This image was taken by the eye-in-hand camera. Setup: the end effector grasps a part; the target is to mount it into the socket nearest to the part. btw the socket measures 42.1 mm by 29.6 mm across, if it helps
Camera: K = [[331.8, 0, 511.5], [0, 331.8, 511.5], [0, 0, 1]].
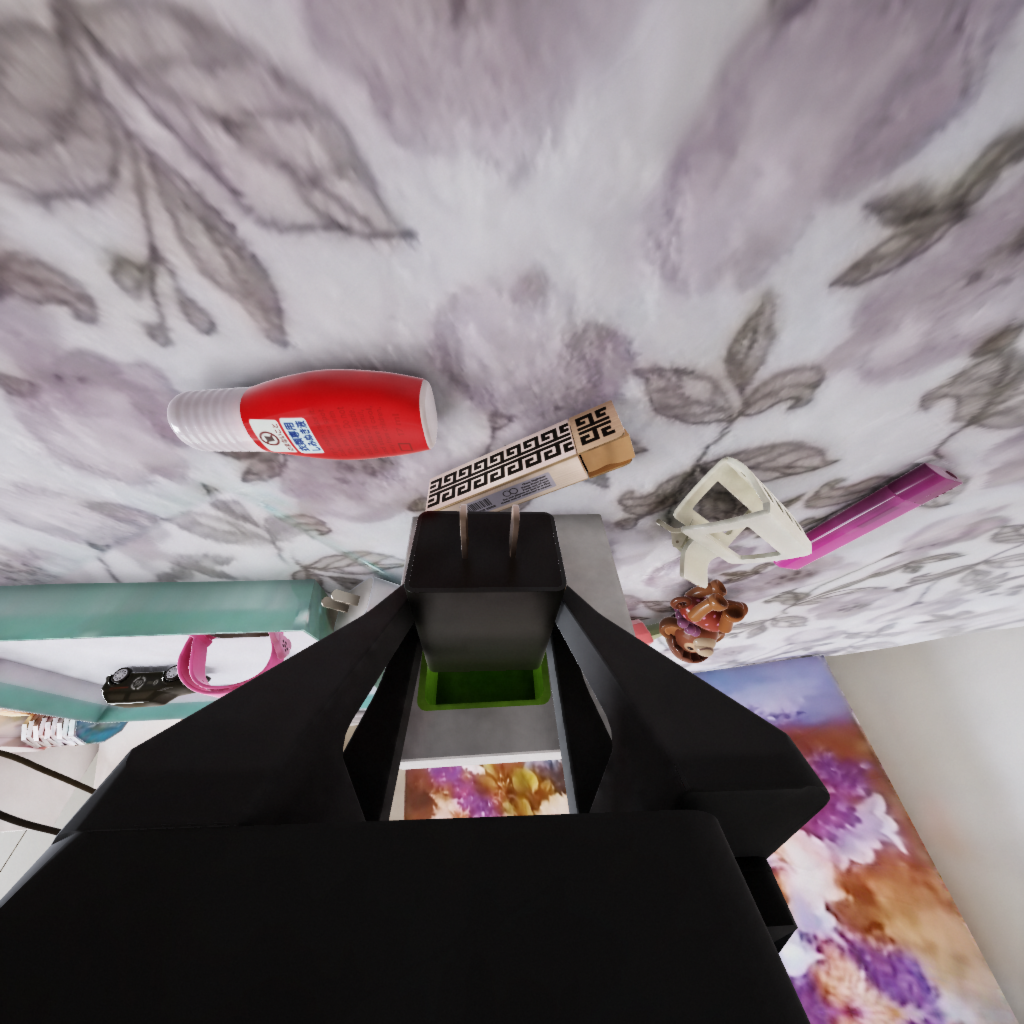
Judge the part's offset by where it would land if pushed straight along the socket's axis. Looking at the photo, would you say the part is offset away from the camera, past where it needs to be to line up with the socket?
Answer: Yes
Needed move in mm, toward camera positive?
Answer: 8 mm
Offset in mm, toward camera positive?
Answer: -8 mm
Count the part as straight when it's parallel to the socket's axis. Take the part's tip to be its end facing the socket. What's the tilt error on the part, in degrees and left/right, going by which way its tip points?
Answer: 2° left
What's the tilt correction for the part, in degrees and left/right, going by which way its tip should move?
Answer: 2° right
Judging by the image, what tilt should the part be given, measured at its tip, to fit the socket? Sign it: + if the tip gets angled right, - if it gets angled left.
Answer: 2°
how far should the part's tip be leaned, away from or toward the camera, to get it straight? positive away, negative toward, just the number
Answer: +6°
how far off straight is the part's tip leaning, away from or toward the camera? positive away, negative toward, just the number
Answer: -6°
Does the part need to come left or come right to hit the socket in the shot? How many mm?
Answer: Left, 1 mm
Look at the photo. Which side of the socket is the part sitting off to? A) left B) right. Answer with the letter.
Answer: B
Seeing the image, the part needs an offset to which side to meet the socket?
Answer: The left
